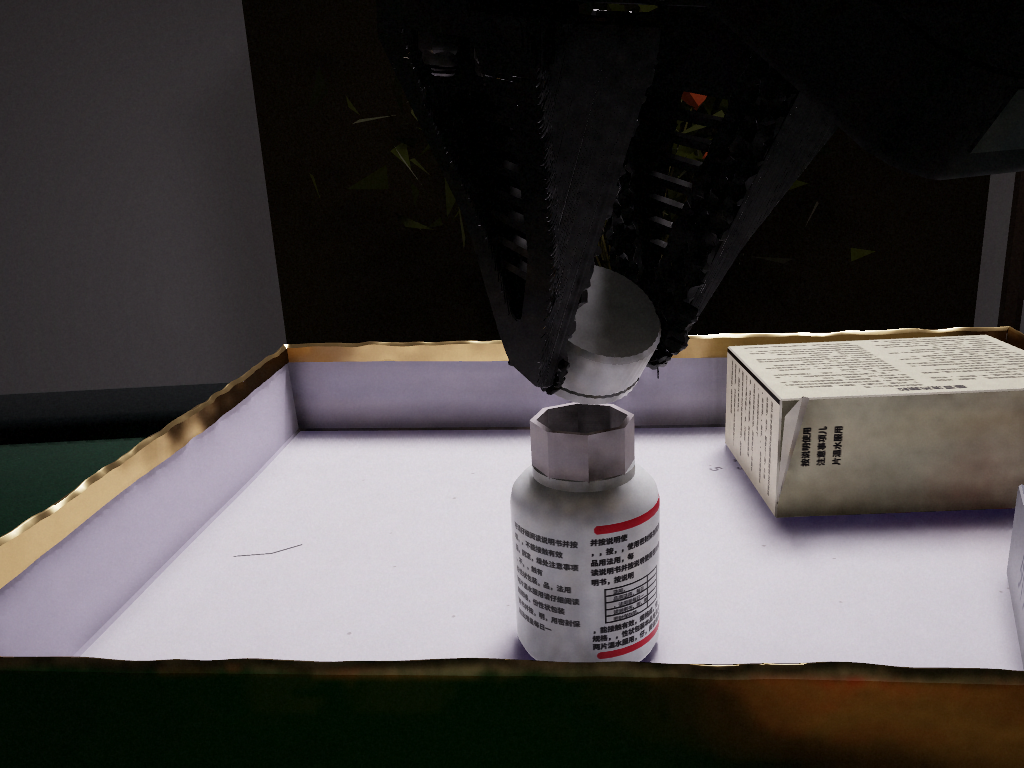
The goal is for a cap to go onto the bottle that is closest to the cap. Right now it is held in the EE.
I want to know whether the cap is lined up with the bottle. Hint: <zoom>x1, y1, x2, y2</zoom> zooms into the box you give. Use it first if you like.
<zoom>470, 240, 710, 480</zoom>
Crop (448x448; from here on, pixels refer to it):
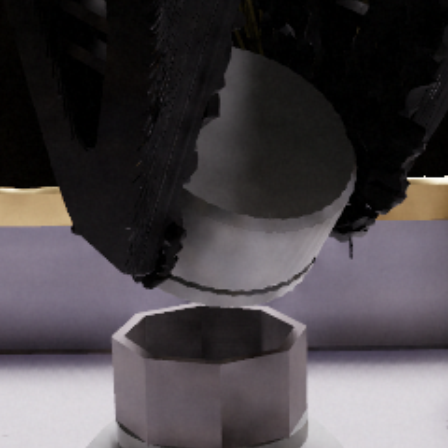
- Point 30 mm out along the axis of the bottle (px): (202, 95)
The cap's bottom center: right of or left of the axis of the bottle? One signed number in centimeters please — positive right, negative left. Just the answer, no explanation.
-0.1
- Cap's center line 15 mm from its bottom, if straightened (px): (197, 92)
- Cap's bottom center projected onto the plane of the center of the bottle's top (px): (204, 331)
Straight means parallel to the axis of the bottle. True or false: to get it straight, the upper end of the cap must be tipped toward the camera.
False
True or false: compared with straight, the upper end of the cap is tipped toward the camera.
True
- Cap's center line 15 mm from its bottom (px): (242, 130)
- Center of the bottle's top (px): (209, 331)
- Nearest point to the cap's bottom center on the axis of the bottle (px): (206, 212)
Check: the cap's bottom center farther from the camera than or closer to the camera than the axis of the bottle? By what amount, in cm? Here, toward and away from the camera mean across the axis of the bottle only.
0.0 cm
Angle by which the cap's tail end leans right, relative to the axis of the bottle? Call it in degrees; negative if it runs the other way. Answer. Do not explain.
20
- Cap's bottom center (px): (201, 212)
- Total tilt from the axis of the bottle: 38 deg
